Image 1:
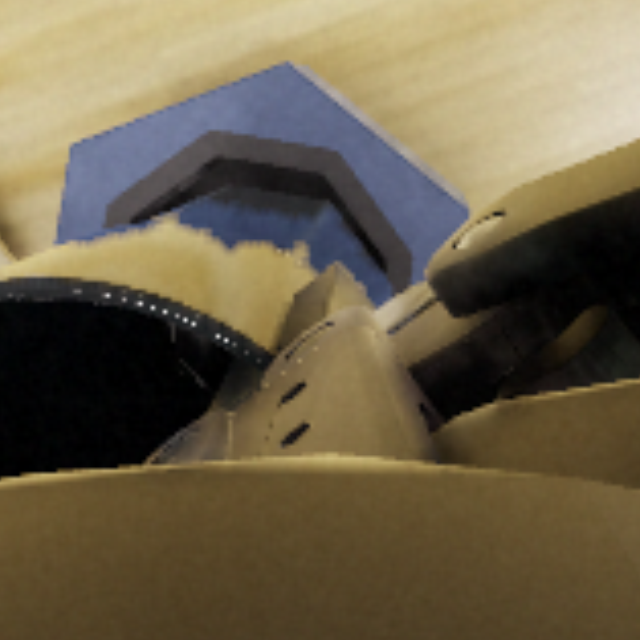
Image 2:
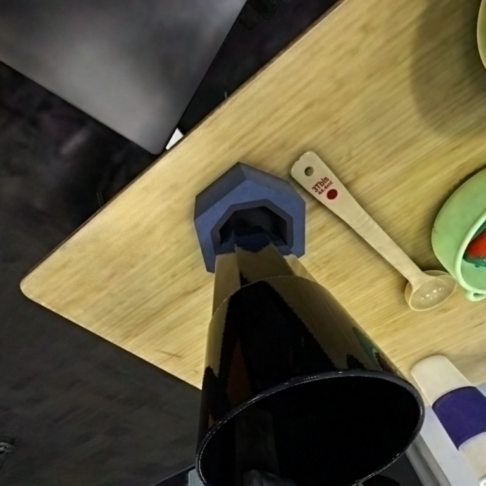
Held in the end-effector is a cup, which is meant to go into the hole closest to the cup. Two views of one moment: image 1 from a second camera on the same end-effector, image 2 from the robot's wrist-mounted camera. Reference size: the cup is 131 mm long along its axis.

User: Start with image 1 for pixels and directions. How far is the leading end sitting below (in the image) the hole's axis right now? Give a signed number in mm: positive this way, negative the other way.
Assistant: 0.2

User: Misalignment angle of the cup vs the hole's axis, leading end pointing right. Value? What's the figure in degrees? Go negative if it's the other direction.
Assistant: 2

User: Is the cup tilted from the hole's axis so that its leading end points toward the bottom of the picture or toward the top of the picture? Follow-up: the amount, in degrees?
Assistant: 5 deg up

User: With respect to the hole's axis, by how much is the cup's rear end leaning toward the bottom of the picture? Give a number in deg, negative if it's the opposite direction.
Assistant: 5
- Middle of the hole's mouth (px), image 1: [248, 294]
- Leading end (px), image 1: [262, 312]
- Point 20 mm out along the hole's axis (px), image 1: [235, 309]
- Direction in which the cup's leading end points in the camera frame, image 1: [0.12, -0.09, 0.99]
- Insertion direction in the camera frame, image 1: [0.08, 0.01, 1.00]
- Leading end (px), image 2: [250, 256]
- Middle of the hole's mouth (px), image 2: [253, 239]
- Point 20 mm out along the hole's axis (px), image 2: [257, 252]
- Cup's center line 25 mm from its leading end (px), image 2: [256, 273]
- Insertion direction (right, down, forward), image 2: [-0.13, -0.53, 0.84]
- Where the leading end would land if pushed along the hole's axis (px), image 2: [246, 241]
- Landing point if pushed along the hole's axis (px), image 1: [275, 295]

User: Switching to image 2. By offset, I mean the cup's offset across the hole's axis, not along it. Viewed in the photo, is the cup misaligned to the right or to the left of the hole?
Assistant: Left

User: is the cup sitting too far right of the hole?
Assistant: no
